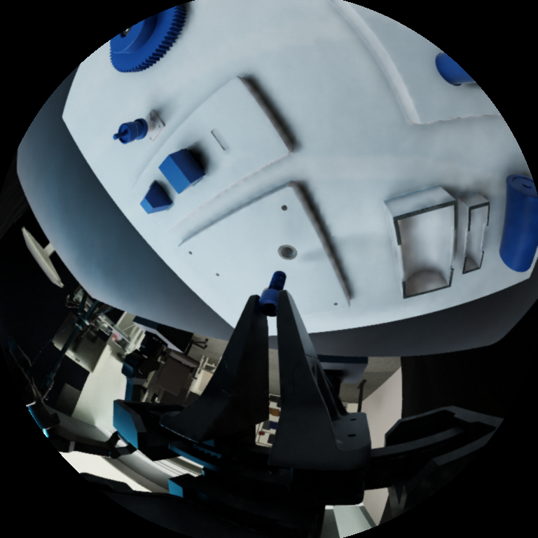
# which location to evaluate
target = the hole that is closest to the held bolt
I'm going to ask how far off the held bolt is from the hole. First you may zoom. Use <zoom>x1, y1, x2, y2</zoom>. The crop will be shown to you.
<zoom>230, 210, 330, 310</zoom>
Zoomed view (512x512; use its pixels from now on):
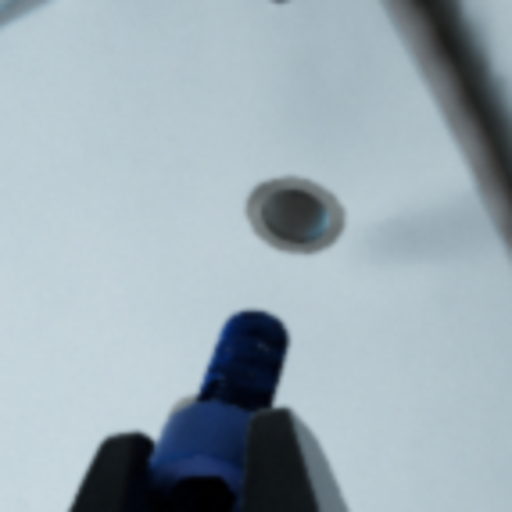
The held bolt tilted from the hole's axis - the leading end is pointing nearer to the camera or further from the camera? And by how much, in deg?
further, 11.3°
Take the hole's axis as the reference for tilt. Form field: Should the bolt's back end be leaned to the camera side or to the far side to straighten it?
The back end should be leaned 11.3° to the far side.
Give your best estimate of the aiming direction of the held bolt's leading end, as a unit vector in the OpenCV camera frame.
[0.22, -0.53, 0.82]
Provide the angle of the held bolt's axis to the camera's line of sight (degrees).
36.2°
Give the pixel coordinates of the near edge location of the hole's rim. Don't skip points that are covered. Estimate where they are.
[302, 190]
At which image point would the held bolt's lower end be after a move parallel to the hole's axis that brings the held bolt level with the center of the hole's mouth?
[283, 244]
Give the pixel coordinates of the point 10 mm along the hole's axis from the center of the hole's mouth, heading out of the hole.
[280, 267]
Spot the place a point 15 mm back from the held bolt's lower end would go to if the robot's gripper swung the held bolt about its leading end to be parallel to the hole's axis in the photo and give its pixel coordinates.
[226, 432]
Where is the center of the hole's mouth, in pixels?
[295, 216]
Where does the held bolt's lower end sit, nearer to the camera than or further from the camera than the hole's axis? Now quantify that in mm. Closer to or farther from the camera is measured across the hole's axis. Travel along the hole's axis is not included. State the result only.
further, 5 mm
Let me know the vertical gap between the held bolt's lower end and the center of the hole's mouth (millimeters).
17 mm
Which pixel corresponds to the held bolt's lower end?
[255, 336]
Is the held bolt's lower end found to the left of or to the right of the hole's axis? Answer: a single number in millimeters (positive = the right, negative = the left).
0
